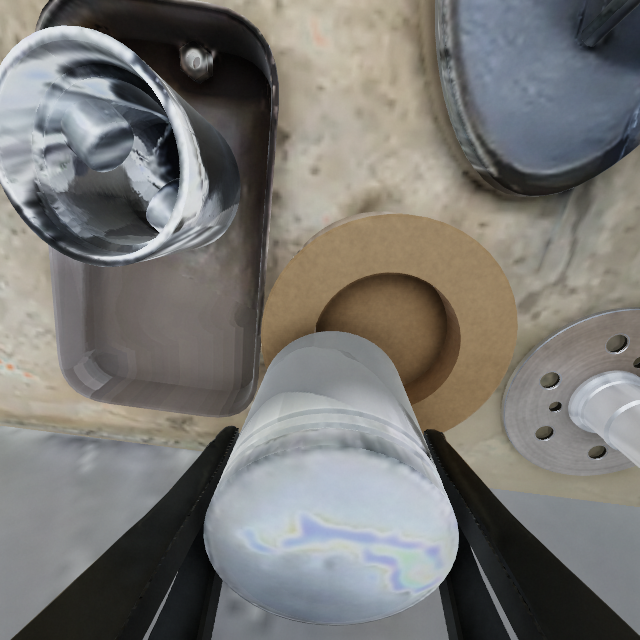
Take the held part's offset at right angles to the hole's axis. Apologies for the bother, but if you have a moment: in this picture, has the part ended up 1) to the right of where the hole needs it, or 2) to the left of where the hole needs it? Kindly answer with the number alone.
2
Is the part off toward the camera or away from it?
away
